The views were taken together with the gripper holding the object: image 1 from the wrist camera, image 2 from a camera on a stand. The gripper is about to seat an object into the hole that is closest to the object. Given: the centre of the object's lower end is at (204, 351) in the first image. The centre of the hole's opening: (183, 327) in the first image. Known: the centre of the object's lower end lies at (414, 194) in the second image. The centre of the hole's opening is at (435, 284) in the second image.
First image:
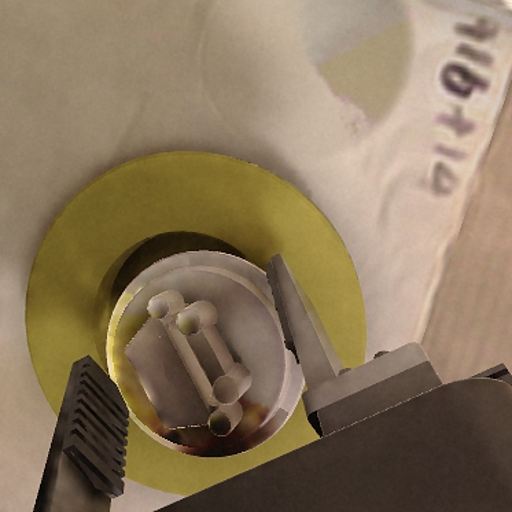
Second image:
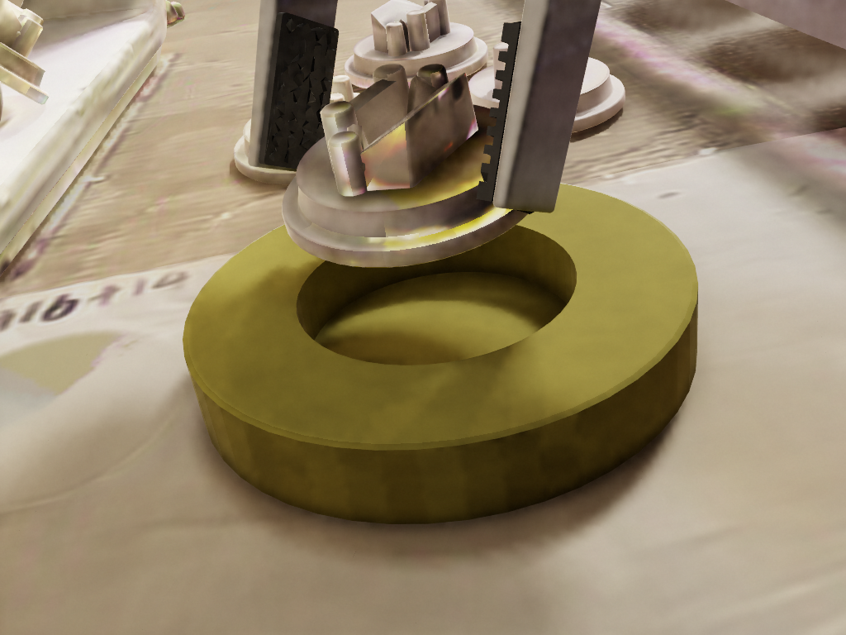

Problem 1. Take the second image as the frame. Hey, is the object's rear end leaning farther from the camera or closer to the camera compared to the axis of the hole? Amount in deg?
Closer, 4°
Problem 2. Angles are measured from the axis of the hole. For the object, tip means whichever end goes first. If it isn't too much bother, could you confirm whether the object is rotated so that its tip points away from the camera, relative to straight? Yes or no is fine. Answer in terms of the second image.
Yes
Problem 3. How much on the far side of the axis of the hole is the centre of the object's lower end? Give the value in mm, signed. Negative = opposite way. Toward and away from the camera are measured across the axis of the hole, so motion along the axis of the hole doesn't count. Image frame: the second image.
12.5
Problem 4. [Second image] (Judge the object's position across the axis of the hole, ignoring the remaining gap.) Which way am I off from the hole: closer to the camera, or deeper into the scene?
Deeper into the scene.
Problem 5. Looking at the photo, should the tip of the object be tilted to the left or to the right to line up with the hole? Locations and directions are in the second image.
To the left.
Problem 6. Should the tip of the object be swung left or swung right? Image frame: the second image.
It should be swung left.
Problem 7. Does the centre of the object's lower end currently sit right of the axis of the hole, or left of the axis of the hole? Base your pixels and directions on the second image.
Left
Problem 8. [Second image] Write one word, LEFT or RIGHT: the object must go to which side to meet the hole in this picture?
RIGHT
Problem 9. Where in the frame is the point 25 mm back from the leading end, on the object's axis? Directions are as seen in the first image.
(183, 367)
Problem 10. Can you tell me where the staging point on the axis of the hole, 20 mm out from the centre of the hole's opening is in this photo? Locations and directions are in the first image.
(168, 341)
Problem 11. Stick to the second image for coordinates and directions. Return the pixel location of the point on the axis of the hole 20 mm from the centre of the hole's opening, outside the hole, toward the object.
(424, 213)
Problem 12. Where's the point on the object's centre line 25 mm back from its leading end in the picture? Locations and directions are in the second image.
(396, 104)
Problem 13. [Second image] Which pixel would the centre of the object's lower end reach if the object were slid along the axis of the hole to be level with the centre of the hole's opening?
(424, 261)
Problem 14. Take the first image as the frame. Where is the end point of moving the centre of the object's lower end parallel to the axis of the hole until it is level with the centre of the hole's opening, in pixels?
(215, 337)
